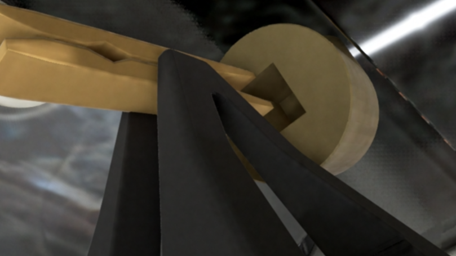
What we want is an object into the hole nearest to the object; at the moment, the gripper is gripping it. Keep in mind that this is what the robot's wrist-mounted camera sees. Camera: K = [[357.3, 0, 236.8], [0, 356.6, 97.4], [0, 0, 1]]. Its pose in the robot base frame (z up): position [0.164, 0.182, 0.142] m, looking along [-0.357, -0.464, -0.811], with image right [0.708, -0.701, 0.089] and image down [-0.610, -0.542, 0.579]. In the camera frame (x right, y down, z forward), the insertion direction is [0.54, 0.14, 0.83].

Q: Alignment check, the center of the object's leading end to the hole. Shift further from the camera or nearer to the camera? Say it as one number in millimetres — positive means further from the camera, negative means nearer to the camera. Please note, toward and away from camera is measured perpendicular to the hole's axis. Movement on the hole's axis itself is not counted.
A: -6
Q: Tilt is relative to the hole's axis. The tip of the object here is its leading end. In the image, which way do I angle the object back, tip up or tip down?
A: Tip down
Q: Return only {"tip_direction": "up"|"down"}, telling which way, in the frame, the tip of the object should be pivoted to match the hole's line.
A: {"tip_direction": "down"}
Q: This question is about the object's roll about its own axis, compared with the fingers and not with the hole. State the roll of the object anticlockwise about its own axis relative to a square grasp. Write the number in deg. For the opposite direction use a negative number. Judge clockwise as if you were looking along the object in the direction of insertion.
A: -1.2
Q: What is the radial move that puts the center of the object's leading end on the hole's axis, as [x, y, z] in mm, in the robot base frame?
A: [4.5, -2.4, 3.7]
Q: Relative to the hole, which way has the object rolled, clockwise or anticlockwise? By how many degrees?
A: clockwise, 1.5°
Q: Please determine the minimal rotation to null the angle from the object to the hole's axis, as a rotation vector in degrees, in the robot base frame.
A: [0, 1, -2]
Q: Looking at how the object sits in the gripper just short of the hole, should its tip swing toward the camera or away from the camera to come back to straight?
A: Its tip should swing 1.6° away from the camera.
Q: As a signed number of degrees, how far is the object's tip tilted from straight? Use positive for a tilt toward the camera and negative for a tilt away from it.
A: +1.6°
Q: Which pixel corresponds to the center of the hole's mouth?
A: (270, 101)
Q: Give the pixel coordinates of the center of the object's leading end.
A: (251, 98)
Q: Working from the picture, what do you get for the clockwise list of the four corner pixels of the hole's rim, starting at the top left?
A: (238, 91), (273, 62), (306, 112), (267, 141)
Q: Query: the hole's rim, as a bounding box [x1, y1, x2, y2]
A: [238, 62, 306, 141]
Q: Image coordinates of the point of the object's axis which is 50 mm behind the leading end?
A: (132, 75)
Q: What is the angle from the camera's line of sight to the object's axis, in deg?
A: 33.1°
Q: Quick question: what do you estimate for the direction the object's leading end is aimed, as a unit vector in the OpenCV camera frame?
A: [0.57, 0.11, 0.81]
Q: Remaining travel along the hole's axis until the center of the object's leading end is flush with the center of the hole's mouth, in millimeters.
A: 1 mm
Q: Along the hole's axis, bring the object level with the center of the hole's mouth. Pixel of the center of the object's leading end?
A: (253, 99)
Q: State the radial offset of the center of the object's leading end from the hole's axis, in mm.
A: 6 mm
